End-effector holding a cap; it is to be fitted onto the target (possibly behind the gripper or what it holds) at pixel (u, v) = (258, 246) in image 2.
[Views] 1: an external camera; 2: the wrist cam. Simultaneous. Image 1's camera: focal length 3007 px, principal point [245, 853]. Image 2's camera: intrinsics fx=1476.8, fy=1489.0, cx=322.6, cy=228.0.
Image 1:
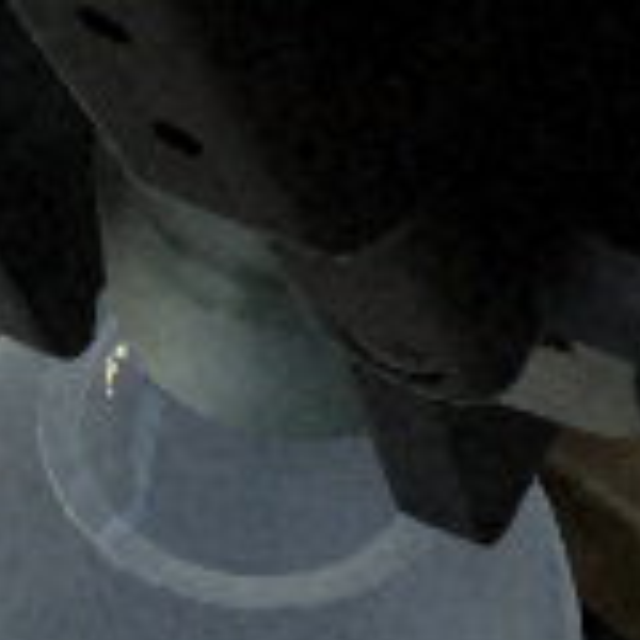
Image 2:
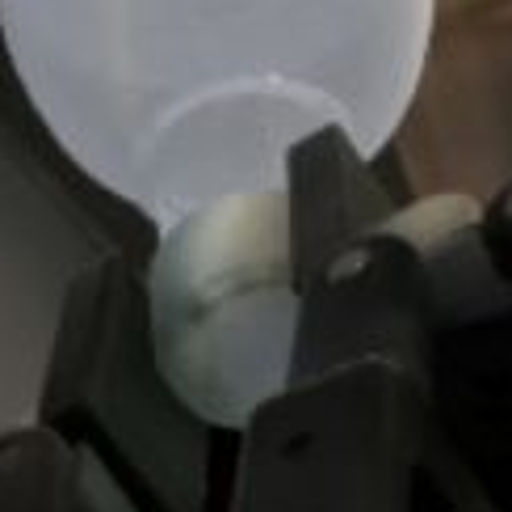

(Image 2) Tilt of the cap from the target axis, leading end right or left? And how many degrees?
1 degree left
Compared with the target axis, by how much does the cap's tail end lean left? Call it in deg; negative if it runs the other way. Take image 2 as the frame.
-1
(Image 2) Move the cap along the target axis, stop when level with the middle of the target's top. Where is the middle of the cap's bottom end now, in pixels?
[256, 257]
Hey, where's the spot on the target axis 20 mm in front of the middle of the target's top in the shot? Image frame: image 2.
[280, 380]
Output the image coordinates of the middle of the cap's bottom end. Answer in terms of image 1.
[312, 264]
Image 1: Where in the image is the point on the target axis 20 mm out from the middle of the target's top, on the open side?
[321, 87]
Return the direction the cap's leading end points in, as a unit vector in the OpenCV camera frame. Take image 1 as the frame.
[0.02, 0.42, 0.91]
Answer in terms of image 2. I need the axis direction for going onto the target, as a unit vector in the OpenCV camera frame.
[-0.15, -0.75, 0.64]
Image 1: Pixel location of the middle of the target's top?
[278, 302]
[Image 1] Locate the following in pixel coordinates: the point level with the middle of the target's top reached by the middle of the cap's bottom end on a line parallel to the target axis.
[306, 294]
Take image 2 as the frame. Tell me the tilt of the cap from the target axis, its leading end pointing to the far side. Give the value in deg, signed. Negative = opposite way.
+10
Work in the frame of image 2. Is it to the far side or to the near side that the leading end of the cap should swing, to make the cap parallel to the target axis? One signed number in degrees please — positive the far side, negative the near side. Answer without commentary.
-10
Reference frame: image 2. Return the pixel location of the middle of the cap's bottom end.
[259, 277]
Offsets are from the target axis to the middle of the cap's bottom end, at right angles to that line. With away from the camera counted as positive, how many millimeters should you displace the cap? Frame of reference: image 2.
-2 mm
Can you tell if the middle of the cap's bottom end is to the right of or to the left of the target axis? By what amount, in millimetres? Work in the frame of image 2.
1 mm left
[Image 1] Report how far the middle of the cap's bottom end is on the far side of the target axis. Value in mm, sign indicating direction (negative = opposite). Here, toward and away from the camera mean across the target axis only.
+1
